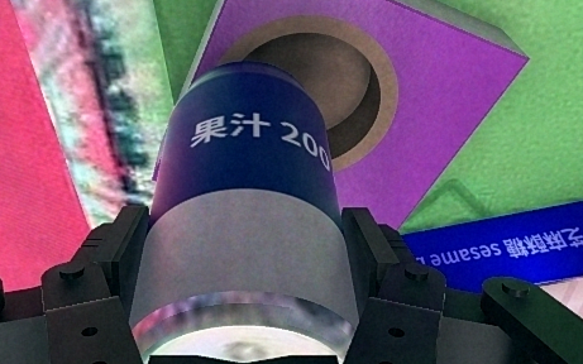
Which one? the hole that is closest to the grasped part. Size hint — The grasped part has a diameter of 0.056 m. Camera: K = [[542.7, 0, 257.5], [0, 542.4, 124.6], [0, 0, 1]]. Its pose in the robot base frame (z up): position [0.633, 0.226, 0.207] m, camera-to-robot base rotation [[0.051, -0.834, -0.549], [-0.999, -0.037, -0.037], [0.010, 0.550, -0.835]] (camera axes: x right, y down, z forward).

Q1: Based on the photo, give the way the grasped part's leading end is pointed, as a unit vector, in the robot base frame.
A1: [0.08, 0.00, -1.00]
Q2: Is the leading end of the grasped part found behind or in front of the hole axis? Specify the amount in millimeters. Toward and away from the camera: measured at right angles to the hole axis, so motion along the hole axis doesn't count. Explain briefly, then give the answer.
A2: Leading end at (246, 117), hole at (302, 104)
Gap along the axis ≈ 5.8 mm
Pushed straight in, it lands at (246, 109)
Its miss has a component of 1.0 px away from the viewer
Scale that way ≈ 2.24 px/mm
Offset = 1.0 / 2.24 = 0.4 mm
=> behind, 0.4 mm
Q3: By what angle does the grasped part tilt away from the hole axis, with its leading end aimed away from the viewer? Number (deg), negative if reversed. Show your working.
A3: Leading end at (246, 117)
50 mm back along its center line: (245, 218)
If it were straight, that would be at (245, 208)
The difference has a component of 9.9 px away from the viewer
At about 2.51 px/mm, that's 9.9 / 2.51 = 3.9 mm
Its back end leans asin(3.9 / 50) = 4° that way, so its leading end points toward the viewer
=> -4
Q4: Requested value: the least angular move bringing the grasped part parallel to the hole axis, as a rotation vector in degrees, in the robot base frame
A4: [0, 5, 0]
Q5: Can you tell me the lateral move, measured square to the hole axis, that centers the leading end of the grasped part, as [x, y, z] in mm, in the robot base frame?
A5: [3.1, -21.0, 0.0]
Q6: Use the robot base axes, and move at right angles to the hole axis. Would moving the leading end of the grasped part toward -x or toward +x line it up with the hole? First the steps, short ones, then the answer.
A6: Move to the right ≈ 21.3 mm, along [0.13, -0.99, 0.00]
Move away from the viewer ≈ -0.5 mm, along [-0.99, -0.13, 0.00]
x: 21.3 × 0.13 + -0.5 × -0.99 = 3.3 mm
=> +x
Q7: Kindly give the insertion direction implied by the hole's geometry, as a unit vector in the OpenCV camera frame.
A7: [-0.01, -0.55, 0.83]
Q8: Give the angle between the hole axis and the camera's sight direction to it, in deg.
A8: 32°
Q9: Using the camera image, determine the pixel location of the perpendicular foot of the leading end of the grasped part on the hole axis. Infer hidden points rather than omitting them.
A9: (303, 112)
